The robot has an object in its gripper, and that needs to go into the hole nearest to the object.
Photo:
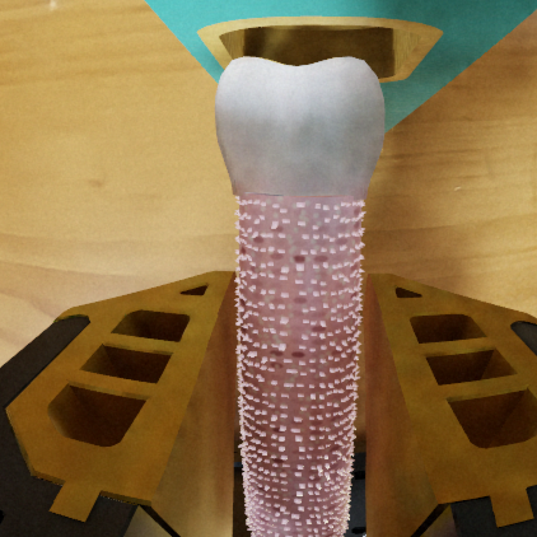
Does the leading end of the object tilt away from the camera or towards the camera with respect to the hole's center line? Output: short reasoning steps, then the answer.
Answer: If it were straight, the object would be seen about 75° from end-on
It's seen about 80° from end-on
Its rear end leans 80 - 75 = 5° away from the camera, so its leading end points towards the camera
Answer: Towards
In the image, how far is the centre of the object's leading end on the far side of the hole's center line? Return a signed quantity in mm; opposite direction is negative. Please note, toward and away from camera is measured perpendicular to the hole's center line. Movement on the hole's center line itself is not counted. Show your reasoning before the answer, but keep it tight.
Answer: Leading end at (305, 70), hole at (319, 58)
Gap along the axis ≈ 1.6 mm
Pushed straight in, it lands at (305, 62)
Its miss has a component of 4.1 px away from the camera
Scale that way ≈ 1.47 px/mm
Offset = 4.1 / 1.47 = 2.8 mm
Answer: 2.8
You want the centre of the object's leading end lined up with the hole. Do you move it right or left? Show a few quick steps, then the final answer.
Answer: Leading end at (305, 70), hole at (319, 58)
Gap along the axis ≈ 1.6 mm
Pushed straight in, it lands at (305, 62)
Its miss has a component of 14.1 px left
Scale that way ≈ 5.28 px/mm
Offset = 14.1 / 5.28 = 2.7 mm
Answer: Right
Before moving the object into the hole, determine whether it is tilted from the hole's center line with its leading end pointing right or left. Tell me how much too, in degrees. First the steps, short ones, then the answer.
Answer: Leading end at (305, 70)
50 mm back along its center line: (300, 325)
If it were straight, that would be at (304, 332)
The difference has a component of 4.5 px left
At about 5.24 px/mm, that's 4.5 / 5.24 = 0.9 mm
Its rear end leans asin(0.9 / 50) = 1° that way, so its leading end points right
Answer: 1 deg right
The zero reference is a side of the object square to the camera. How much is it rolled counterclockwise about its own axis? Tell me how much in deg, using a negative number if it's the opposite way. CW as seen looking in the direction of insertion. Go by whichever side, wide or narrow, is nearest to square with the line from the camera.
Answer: 6
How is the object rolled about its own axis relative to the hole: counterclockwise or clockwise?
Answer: Counterclockwise
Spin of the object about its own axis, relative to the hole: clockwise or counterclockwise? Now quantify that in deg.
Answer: 4 deg counterclockwise
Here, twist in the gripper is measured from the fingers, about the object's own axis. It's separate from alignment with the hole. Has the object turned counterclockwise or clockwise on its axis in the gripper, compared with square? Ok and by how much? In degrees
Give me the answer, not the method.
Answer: 5 deg counterclockwise
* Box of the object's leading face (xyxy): [226, 53, 368, 83]
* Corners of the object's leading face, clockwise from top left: (226, 53), (368, 53), (362, 83), (262, 82)
